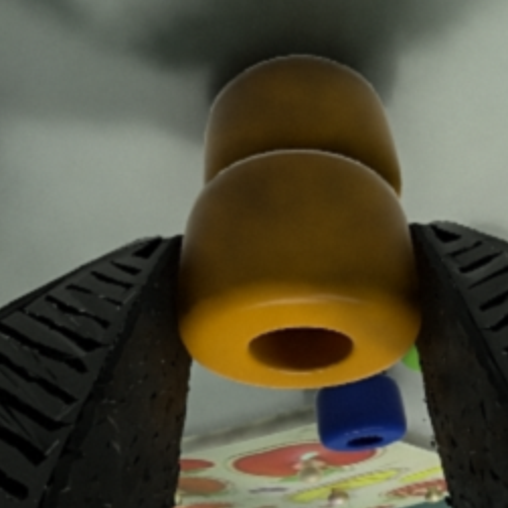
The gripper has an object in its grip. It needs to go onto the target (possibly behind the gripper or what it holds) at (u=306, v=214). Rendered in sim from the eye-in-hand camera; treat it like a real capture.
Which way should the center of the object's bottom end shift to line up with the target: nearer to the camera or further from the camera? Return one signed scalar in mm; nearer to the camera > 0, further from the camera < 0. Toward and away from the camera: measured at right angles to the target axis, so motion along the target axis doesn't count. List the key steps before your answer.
Leading end at [296, 215], target at [306, 214]
Gap along the axis ≈ 2.4 mm
Pushed straight on, it lands at [294, 200]
Its miss has a component of 15.0 px nearer to the camera
Scale that way ≈ 4.63 px/mm
Offset = 15.0 / 4.63 = 3.2 mm
=> -3.2
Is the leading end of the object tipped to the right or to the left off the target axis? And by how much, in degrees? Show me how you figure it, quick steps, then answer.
Leading end at [296, 215]
10 mm back along its center line: [298, 281]
If it were straight, that would be at [303, 281]
The difference has a component of 4.8 px to the left
At about 8.44 px/mm, that's 4.8 / 8.44 = 0.6 mm
Its tail end leans asin(0.6 / 10) = 3° that way, so its leading end points to the right
=> right, 3°
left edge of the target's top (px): [210, 224]
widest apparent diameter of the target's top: 191 px
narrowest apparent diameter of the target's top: 117 px
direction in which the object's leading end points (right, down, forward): [-0.07, -0.73, 0.68]
